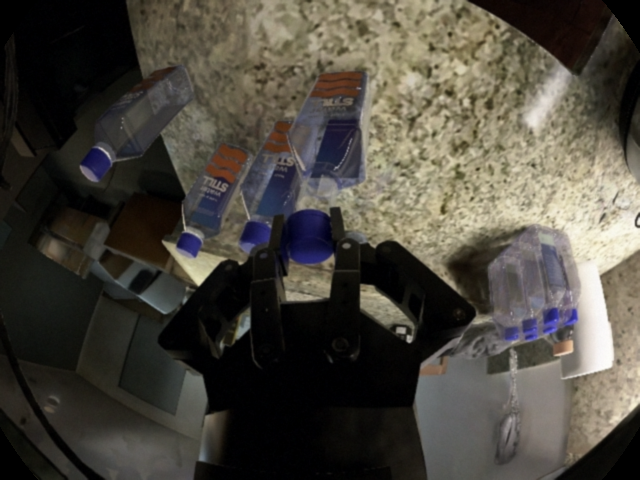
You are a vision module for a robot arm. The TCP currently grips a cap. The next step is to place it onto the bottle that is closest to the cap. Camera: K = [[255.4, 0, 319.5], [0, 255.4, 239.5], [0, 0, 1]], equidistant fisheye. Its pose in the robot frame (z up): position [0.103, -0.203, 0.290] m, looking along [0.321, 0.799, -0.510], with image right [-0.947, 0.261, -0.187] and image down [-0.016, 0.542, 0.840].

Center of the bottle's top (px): (314, 206)
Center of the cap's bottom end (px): (308, 225)
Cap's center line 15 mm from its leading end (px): (309, 243)
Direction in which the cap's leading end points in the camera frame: [-0.06, -0.81, 0.58]
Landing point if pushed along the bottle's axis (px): (312, 210)
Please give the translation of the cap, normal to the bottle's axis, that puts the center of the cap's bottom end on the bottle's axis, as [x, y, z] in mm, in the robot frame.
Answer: [-2.6, -3.6, 0.0]
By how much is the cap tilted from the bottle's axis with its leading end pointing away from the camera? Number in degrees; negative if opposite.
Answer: 7
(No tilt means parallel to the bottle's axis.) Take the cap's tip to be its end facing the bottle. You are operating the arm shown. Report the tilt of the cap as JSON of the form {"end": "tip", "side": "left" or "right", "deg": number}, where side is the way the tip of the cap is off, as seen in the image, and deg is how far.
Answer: {"end": "tip", "side": "left", "deg": 13}
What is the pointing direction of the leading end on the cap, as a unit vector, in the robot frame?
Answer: [0.26, 0.01, -0.97]
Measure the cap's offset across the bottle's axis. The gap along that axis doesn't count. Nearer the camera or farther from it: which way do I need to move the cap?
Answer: Nearer the camera.
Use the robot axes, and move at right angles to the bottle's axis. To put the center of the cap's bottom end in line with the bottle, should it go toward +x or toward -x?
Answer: -x
